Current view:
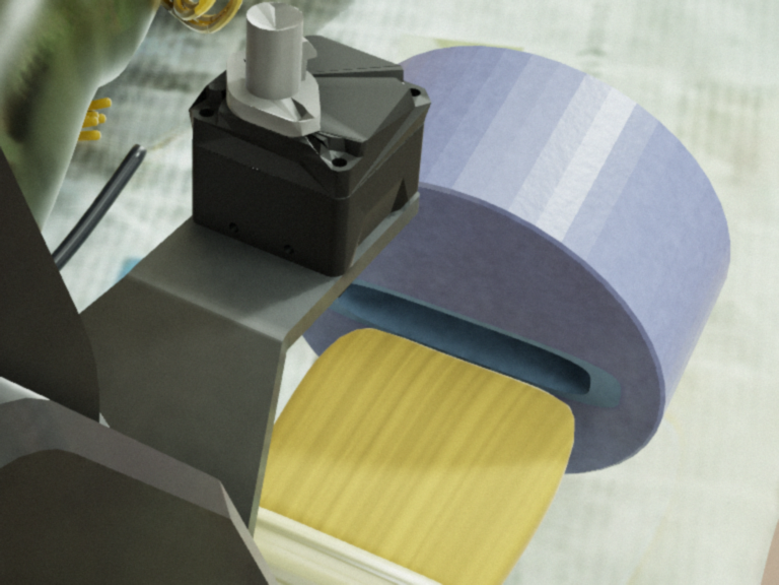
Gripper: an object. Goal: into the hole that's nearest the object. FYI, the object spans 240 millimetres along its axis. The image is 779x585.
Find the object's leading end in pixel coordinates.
(471, 364)
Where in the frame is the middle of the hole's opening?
(461, 338)
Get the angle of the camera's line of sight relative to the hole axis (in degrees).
56 degrees
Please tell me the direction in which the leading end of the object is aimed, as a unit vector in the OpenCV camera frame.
[0.44, -0.62, 0.65]
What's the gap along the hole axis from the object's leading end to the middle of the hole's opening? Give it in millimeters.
3 mm
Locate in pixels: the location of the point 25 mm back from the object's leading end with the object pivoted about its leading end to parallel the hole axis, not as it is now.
(423, 452)
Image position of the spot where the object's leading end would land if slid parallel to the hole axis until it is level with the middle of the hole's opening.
(476, 354)
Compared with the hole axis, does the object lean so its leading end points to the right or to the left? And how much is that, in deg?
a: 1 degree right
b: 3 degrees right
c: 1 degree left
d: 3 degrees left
b
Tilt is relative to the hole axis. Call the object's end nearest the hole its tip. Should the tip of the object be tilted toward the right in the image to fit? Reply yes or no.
no
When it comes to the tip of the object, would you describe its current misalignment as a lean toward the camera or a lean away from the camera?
Away
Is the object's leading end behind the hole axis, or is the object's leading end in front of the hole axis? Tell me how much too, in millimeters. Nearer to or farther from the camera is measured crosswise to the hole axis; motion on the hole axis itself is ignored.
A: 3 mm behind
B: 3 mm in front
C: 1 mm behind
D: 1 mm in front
A
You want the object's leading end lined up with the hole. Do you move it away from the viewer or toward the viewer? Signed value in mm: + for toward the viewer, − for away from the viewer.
+3
